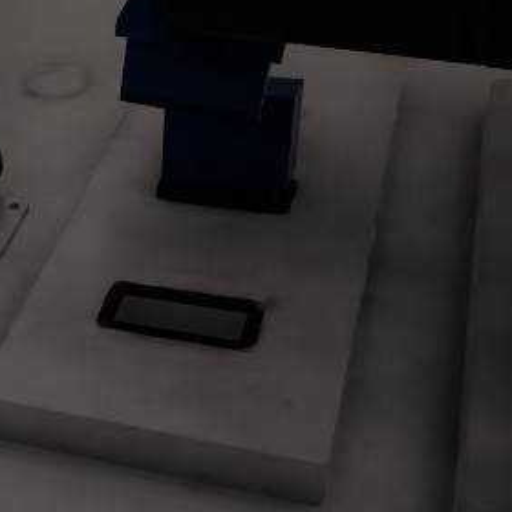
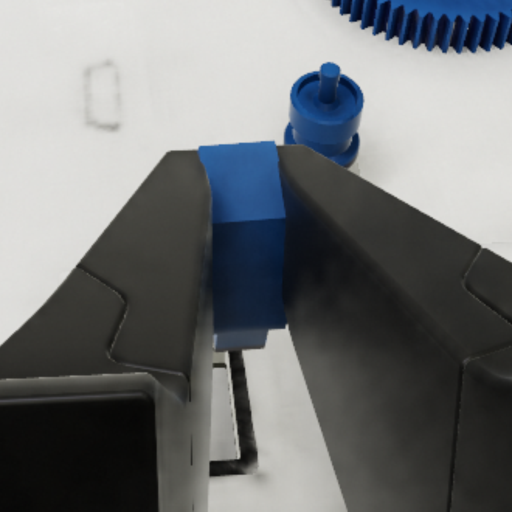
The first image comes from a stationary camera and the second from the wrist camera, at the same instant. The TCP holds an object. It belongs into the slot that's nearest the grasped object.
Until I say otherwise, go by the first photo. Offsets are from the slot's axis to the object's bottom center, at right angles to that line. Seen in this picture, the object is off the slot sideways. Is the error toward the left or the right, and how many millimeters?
Toward the right, 1 mm
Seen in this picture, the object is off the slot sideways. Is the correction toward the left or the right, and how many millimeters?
Toward the left, 1 mm
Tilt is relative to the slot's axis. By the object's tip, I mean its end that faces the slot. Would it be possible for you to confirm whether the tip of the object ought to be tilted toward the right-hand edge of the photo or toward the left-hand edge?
It ought to be tilted toward the right-hand edge.
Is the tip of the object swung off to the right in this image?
No.
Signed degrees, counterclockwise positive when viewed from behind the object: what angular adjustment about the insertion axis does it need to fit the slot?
-2
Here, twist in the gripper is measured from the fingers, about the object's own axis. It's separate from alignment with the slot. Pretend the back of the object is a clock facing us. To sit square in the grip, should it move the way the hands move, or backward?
It should move the way the hands move, 2°.
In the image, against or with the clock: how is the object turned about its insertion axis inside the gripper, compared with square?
against the clock
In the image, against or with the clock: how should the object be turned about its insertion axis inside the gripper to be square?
with the clock
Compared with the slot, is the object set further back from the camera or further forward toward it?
Further back
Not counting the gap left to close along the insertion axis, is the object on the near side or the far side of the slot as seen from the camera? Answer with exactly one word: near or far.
far
